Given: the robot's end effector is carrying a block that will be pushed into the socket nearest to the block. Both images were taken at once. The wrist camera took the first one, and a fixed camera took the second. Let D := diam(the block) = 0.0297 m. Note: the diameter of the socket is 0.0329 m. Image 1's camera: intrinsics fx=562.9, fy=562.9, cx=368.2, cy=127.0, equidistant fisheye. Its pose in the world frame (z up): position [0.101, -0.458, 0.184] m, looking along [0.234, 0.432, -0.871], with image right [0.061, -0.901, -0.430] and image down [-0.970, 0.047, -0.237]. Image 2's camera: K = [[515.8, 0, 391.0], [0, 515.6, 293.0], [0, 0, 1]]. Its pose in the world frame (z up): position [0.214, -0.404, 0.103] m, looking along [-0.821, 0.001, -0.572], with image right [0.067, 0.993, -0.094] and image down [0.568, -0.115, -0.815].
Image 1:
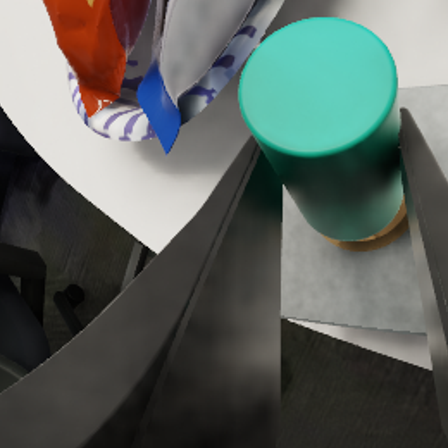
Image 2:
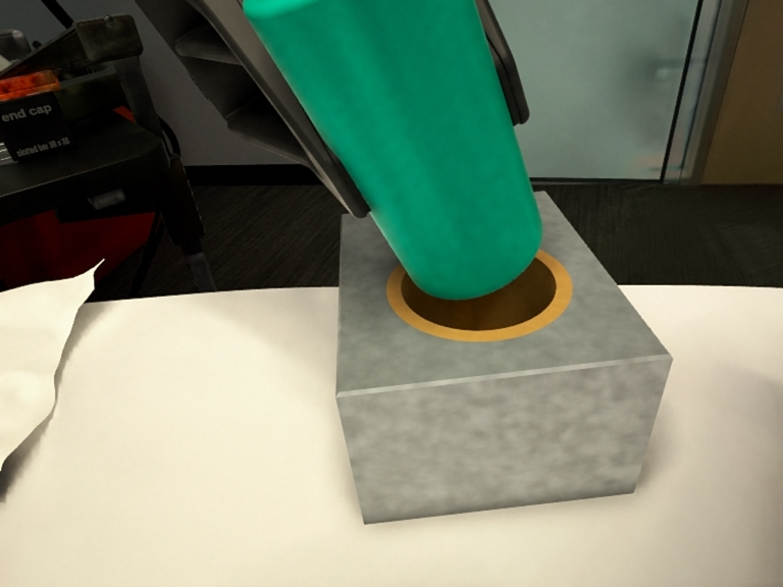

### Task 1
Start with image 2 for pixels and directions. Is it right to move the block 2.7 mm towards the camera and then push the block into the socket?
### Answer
Not yet. Tilt the block's back end 17° right and 16° away from the camera, pivoting on its leading end. Then make that move, and slide it straight in.
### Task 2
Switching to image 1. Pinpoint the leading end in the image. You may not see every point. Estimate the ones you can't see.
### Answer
[350, 190]
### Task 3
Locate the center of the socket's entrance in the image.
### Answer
[362, 184]
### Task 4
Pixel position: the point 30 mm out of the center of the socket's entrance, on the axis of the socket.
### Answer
[308, 165]
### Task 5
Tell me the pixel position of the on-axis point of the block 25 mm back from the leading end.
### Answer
[338, 155]
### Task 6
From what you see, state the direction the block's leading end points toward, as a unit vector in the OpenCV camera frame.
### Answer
[0.08, 0.43, 0.90]
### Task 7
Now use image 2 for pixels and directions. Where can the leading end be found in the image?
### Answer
[472, 244]
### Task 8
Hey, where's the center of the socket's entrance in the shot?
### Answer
[476, 282]
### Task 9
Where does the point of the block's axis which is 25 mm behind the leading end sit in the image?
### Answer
[430, 152]
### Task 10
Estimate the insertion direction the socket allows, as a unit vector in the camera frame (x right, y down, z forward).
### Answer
[0.09, 0.82, 0.57]
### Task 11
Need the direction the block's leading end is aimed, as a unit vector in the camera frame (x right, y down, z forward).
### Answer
[0.41, 0.59, 0.69]
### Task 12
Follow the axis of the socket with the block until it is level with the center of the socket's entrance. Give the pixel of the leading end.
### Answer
[472, 275]
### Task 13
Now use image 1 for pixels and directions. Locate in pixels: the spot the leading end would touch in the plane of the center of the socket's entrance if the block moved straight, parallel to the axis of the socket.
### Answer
[362, 193]
